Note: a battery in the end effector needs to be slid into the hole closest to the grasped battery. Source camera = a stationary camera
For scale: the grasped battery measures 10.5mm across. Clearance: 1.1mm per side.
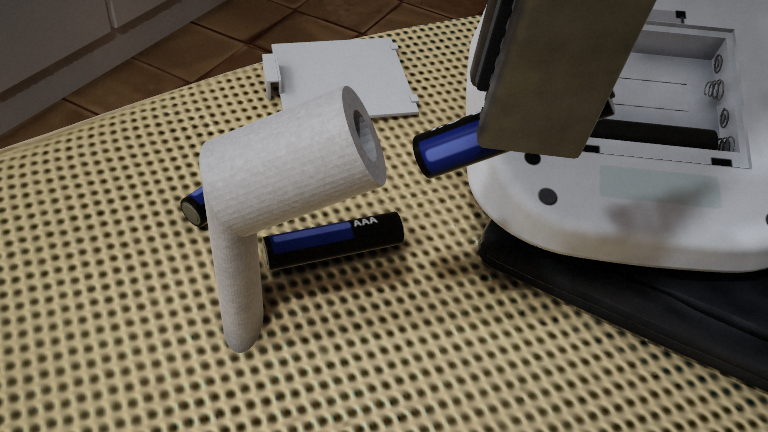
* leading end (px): (421, 157)
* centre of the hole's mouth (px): (365, 135)
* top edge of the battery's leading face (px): (413, 136)
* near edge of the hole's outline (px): (358, 137)
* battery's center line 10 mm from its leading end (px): (461, 143)
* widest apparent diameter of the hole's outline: 55 px
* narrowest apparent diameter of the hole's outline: 13 px
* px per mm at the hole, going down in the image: 4.4
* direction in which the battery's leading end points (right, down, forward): [-0.87, 0.29, 0.40]
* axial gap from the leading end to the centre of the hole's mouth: 10.4 mm
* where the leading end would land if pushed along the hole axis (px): (379, 173)
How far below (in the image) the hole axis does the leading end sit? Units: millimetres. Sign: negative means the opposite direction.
9.4
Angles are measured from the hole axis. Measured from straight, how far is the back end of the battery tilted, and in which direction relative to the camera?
9°, toward the camera
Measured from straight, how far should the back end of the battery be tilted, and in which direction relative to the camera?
9°, away from the camera
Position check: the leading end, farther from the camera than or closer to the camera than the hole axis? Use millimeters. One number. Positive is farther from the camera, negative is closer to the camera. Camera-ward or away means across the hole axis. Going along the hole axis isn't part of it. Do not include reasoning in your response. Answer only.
0.3
